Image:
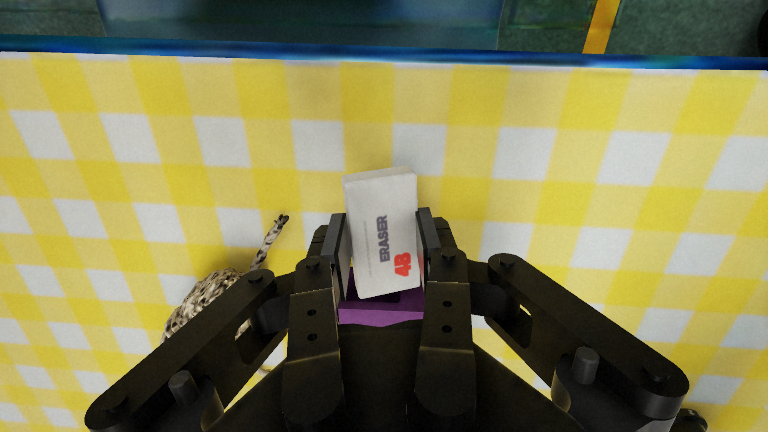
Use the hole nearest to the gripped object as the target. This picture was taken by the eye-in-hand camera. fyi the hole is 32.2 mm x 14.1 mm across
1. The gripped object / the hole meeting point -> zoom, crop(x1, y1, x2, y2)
crop(310, 160, 520, 370)
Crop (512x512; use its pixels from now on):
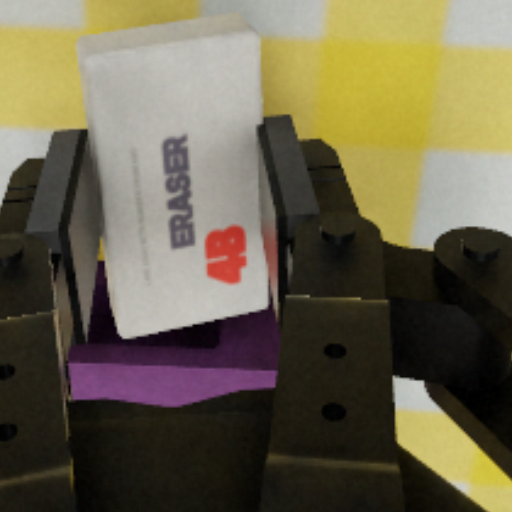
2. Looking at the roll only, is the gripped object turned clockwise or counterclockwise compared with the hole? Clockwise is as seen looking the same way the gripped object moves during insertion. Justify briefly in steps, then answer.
Across its leading end, its midline runs from [115, 324] to [261, 293]
Matched to the hole, that would run from [115, 308] to [265, 308]
So it's rolled about 19° counterclockwise
Answer: counterclockwise
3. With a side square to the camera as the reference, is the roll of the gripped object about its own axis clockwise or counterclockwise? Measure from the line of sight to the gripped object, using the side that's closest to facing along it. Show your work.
Across its leading end, its midline runs from [115, 324] to [261, 293]
Square to the camera, that would run from [114, 314] to [264, 302]
So it's rolled about 11° counterclockwise
Answer: counterclockwise
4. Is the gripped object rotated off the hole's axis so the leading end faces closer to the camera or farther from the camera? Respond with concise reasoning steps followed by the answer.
If it were straight, the gripped object would be seen about 30° from end-on
It's seen about 53° from end-on
Its rear end leans 53 - 30 = 23° farther from the camera, so its leading end points closer to the camera
Answer: closer
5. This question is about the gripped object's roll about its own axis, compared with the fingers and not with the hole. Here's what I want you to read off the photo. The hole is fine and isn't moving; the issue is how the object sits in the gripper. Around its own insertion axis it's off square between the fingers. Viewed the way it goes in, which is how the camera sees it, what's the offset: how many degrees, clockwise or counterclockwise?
13 degrees counterclockwise
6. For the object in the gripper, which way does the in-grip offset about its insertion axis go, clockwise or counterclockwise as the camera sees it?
counterclockwise
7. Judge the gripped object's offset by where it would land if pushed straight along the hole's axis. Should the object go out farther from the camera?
Yes
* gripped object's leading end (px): [189, 308]
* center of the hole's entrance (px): [144, 315]
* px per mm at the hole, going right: 4.8
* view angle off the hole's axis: 30 deg
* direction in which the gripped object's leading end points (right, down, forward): [0.07, 0.89, 0.44]
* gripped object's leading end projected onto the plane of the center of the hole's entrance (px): [190, 321]
